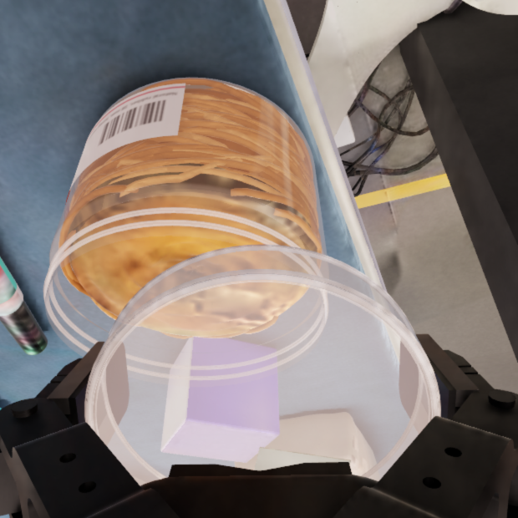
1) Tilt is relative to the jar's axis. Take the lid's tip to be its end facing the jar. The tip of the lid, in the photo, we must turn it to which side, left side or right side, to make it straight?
left
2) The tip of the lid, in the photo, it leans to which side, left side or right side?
right
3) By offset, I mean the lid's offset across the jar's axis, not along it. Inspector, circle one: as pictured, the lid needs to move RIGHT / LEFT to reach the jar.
Left
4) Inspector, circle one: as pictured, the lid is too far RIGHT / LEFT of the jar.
Right
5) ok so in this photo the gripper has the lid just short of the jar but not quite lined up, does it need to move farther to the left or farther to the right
farther to the left
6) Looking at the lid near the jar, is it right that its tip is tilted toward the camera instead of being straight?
No
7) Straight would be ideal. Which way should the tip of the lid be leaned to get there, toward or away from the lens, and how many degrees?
Toward the lens, 27°
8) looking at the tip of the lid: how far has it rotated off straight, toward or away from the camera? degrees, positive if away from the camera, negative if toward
+27°
